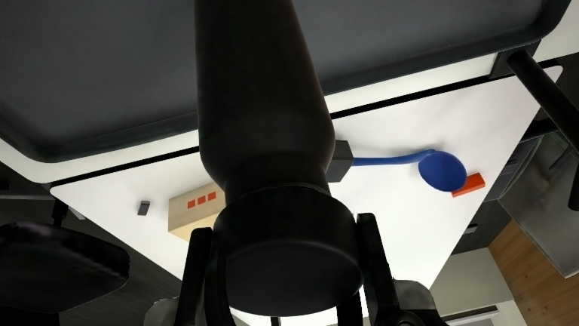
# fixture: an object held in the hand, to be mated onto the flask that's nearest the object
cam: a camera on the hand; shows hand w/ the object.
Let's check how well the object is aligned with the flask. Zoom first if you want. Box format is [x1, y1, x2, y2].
[180, 46, 460, 326]
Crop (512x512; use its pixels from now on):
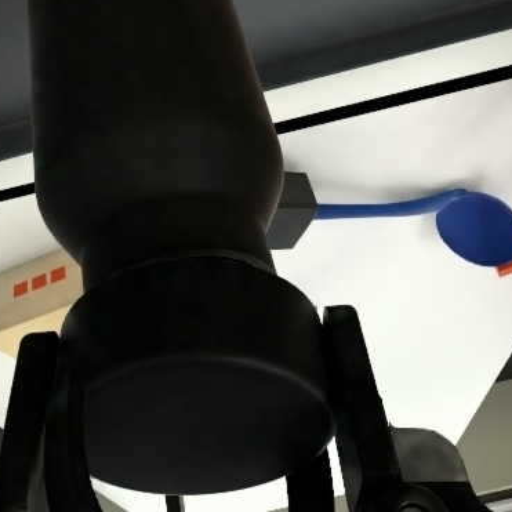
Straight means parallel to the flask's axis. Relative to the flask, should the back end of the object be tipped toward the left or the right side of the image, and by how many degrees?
Toward the right side, 7 degrees
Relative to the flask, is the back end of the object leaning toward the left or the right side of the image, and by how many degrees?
Toward the left side, 7 degrees
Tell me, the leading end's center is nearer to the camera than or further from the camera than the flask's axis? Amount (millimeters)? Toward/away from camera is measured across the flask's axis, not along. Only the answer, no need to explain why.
Nearer, 15.1 mm
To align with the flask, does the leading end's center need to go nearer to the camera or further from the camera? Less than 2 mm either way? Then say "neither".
Further
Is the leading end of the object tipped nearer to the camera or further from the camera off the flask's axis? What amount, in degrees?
Further, 10°
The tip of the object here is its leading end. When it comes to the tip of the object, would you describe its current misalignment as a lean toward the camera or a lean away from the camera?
Away
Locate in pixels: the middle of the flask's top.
(183,303)
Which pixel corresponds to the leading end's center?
(191,342)
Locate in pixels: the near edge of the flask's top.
(174,252)
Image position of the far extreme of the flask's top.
(191,343)
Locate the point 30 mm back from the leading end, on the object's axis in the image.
(196,469)
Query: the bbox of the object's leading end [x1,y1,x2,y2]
[60, 256, 320, 407]
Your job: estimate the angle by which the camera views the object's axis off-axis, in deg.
56°
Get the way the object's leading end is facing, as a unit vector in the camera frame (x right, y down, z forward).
[-0.04, -0.70, 0.71]
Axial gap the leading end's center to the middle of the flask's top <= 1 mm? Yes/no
No
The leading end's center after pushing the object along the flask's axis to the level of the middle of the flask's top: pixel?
(179,275)
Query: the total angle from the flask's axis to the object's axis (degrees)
12°
